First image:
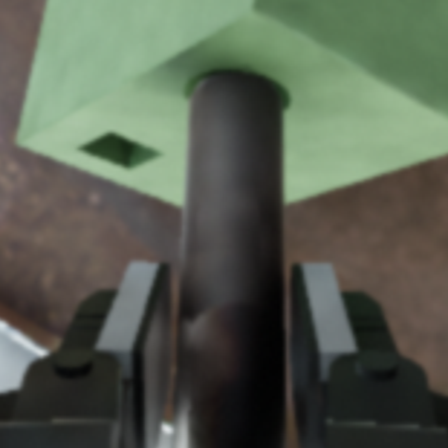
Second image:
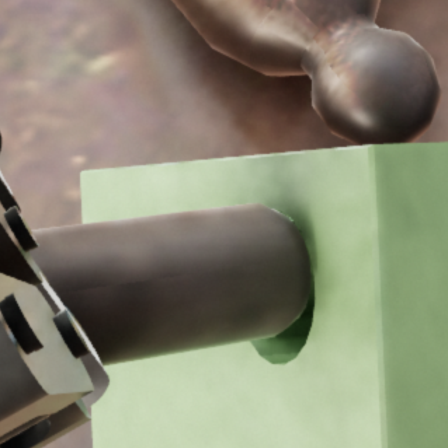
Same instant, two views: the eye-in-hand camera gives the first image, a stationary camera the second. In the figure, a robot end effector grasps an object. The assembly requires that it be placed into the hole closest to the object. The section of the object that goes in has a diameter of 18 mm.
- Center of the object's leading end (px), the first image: (236, 90)
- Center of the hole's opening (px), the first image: (237, 96)
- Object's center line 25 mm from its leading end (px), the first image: (233, 215)
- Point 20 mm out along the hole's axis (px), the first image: (226, 192)
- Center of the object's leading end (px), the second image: (279, 267)
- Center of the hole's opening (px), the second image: (274, 287)
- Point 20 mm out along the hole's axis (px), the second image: (141, 295)
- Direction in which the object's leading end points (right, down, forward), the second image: [0.86, -0.12, 0.50]
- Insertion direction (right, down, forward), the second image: [0.88, -0.05, 0.47]
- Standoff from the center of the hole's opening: 1 mm
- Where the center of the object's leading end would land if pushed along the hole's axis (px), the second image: (285, 266)
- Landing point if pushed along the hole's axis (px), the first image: (236, 86)
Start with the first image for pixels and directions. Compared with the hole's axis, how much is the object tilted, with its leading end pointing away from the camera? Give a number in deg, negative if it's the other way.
-1
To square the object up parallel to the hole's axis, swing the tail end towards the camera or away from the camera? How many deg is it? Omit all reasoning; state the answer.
1 degree towards
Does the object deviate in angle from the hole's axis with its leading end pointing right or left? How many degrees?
5 degrees left
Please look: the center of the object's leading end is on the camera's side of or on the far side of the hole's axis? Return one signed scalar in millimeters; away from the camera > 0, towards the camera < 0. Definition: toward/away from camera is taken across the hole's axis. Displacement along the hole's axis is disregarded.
-4
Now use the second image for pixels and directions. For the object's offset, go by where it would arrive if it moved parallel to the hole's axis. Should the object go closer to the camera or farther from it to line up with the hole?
Farther
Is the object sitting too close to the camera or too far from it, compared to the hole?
Too close
